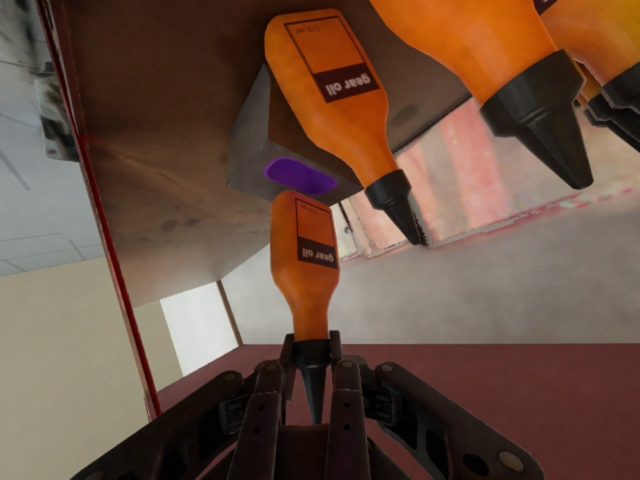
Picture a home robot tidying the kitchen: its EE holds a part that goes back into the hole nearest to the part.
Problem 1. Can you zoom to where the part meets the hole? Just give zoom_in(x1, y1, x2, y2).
zoom_in(90, 120, 450, 480)
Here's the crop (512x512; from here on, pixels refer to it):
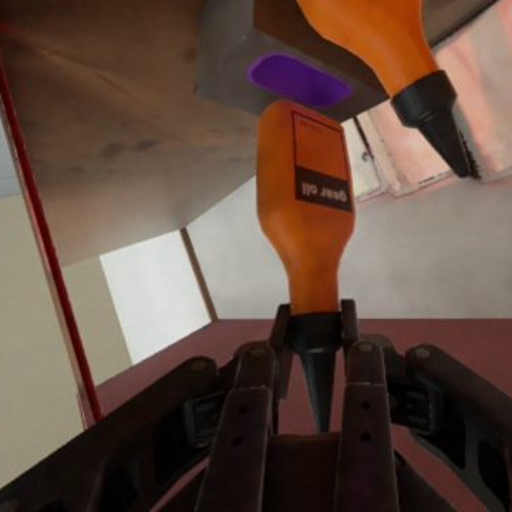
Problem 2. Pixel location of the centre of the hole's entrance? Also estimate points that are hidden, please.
(302, 83)
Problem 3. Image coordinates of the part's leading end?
(302, 122)
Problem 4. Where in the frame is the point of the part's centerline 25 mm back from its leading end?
(304, 154)
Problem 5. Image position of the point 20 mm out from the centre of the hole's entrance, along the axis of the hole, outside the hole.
(302, 114)
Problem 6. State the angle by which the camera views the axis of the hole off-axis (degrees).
58
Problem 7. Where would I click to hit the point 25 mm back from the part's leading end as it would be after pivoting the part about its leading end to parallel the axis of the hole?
(302, 158)
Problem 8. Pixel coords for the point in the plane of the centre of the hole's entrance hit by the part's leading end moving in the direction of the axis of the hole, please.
(302, 104)
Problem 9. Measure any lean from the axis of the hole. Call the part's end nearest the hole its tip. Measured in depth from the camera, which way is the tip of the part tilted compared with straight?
Away from the camera
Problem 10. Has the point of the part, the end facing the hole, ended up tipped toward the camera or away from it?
Away from it
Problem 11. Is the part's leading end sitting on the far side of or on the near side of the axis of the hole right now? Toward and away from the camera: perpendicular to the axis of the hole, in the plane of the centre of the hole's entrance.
Far side
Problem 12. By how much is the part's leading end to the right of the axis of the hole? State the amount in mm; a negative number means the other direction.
0
